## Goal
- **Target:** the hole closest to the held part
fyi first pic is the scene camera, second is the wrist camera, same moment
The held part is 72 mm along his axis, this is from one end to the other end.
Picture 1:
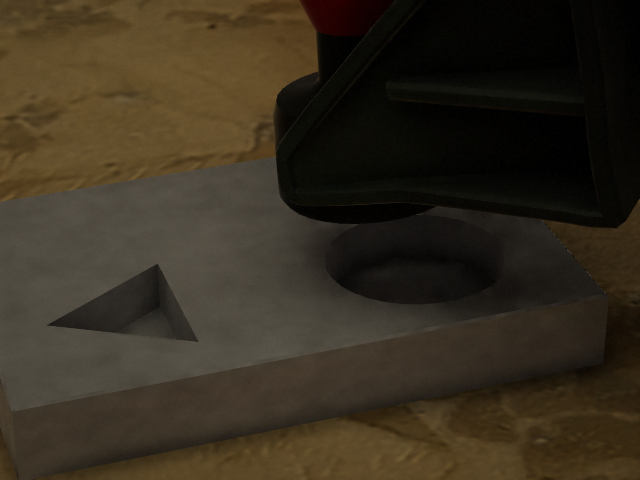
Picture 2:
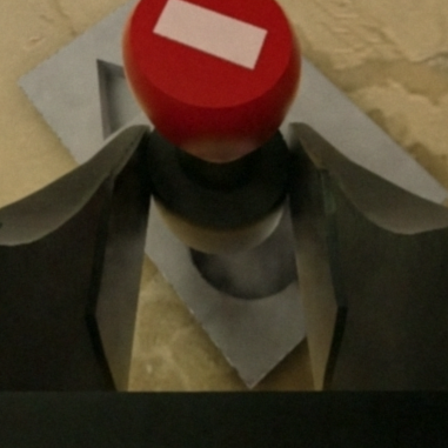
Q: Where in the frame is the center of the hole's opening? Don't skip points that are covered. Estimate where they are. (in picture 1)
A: (416, 258)

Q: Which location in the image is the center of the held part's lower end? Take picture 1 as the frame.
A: (371, 188)

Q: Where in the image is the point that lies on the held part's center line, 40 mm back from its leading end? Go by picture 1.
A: (358, 12)

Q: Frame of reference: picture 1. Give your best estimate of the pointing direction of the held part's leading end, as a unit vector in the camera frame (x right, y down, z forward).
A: [0.08, 0.90, 0.44]

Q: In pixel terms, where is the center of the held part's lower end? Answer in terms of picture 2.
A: (218, 188)

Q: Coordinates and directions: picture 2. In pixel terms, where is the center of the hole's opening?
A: (245, 231)

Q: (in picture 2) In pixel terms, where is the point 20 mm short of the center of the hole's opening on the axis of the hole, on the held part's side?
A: (241, 217)

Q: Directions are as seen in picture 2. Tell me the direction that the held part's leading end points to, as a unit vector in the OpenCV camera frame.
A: [0.02, 0.51, 0.86]

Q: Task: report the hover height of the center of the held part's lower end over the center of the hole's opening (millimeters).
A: 19.4 mm

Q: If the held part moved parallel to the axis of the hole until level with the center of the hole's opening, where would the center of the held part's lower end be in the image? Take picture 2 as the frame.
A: (224, 205)

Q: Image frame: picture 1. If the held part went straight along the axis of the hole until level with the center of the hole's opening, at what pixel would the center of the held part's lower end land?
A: (370, 265)

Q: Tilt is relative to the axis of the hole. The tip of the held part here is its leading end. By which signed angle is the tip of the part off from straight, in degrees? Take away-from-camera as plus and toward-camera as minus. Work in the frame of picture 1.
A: -5°

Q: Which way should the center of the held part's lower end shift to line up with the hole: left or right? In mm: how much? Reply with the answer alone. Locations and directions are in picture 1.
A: Right, 10.1 mm

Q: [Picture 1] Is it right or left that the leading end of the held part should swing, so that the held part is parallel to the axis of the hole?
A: Left

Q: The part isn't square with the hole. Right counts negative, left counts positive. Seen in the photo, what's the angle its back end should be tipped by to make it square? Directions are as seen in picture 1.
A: -5°

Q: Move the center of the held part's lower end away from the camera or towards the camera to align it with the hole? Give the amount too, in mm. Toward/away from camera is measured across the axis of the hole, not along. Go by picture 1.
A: Away, 3.5 mm

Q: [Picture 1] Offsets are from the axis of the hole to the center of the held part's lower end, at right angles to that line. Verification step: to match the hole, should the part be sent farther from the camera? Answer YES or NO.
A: YES

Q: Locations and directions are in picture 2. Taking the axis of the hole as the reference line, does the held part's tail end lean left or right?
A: Right

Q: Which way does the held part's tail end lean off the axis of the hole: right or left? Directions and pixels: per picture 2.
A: Right
